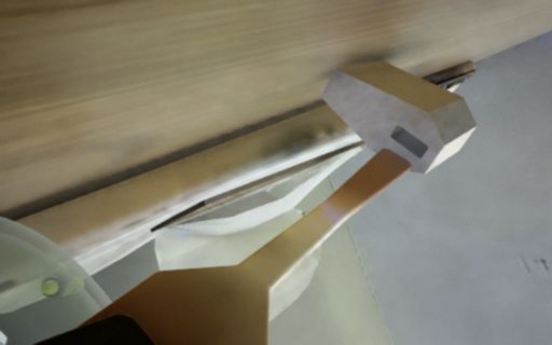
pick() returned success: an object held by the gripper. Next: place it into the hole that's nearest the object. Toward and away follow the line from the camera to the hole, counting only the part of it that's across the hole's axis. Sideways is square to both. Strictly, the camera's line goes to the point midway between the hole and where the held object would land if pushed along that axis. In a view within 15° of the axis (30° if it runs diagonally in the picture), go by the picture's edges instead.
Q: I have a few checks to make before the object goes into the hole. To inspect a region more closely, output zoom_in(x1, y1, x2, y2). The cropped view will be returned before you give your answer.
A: zoom_in(330, 90, 480, 240)
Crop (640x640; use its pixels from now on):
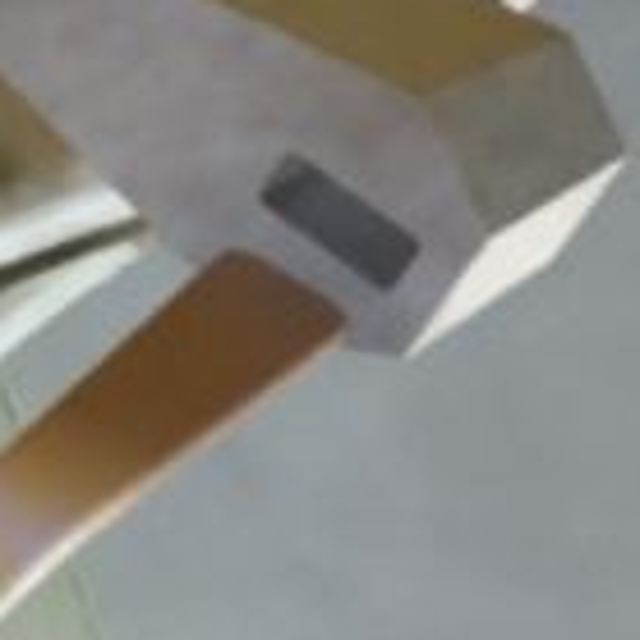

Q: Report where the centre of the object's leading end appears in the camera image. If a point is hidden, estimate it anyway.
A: x=288, y=291

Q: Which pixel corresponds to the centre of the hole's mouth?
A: x=338, y=221

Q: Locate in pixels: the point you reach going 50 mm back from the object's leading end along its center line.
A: x=73, y=470

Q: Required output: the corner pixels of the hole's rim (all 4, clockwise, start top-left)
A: x=288, y=147, x=424, y=244, x=388, y=296, x=254, y=198

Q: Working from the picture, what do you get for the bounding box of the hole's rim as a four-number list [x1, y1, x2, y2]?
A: [254, 147, 424, 296]

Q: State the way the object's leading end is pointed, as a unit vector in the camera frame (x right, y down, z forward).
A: [0.44, -0.25, 0.86]

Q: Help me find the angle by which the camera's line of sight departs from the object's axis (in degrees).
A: 20.2°

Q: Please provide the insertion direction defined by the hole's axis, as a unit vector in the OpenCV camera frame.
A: [0.52, -0.21, 0.83]

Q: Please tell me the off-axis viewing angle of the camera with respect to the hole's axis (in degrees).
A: 21.6°

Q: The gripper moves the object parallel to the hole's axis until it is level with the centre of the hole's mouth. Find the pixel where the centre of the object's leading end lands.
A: x=364, y=249

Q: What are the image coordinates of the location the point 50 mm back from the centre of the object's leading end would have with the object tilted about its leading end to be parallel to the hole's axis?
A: x=10, y=444

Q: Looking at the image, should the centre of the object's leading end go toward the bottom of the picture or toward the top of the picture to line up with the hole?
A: Up

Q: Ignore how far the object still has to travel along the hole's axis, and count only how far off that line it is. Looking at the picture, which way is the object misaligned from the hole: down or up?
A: Down

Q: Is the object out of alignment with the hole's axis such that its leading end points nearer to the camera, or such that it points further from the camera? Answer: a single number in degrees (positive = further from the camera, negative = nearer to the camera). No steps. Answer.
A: +3.5

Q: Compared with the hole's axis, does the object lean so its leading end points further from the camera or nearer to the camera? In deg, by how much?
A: Further, 3.5°

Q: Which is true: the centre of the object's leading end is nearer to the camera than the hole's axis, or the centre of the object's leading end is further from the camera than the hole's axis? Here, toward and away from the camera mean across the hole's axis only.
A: Nearer

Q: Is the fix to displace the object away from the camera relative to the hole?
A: Yes

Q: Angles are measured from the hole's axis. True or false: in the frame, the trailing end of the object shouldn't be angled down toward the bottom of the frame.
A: True

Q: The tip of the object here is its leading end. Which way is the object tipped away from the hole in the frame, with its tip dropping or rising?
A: rising

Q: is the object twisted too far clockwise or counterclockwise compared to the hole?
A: counterclockwise

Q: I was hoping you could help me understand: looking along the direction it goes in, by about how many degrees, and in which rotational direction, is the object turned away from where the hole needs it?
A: 3.5° counterclockwise

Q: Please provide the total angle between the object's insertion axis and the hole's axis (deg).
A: 5.1°
